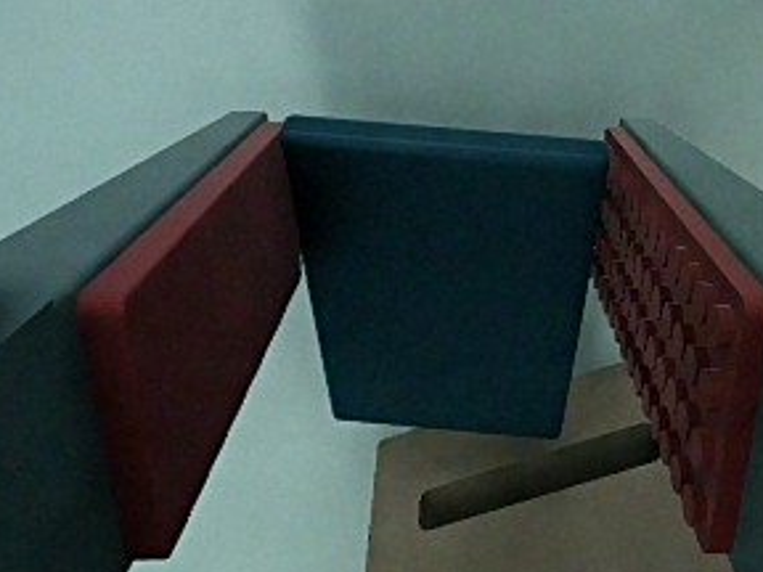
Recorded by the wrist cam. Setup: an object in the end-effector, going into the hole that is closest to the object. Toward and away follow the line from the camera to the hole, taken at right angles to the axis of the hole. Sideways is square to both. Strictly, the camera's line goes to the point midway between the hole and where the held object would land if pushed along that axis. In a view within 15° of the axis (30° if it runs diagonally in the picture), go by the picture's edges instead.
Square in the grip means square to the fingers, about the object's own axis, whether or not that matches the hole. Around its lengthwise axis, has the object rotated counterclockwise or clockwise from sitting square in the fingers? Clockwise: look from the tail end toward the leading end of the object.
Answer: Clockwise
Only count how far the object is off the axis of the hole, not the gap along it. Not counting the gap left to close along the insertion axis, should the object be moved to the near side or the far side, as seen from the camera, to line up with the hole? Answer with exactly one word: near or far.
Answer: near
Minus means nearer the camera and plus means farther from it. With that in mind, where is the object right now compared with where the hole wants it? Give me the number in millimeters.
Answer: +9.5 mm
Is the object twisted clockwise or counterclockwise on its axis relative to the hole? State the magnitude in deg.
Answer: 10.0° clockwise
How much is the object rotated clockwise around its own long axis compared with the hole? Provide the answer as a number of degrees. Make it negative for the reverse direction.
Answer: 10.0
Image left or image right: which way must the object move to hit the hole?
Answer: Image right
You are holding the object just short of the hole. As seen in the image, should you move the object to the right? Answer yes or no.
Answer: Yes
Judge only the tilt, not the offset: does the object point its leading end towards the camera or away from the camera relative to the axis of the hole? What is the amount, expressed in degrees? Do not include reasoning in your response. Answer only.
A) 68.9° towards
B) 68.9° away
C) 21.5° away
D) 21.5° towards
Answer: C
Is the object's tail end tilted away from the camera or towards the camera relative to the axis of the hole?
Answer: Towards
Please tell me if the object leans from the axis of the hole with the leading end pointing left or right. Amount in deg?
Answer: 16.2° left
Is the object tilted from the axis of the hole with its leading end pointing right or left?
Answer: Left
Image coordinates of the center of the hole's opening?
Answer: (535, 476)
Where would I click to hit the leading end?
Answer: (447, 421)
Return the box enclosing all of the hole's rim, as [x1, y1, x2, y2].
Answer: [418, 419, 664, 533]
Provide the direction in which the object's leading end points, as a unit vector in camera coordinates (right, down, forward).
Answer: [-0.04, 0.67, 0.74]
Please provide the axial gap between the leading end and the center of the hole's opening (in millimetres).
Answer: 12.8
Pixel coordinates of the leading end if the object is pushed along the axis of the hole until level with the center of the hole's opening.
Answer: (474, 468)
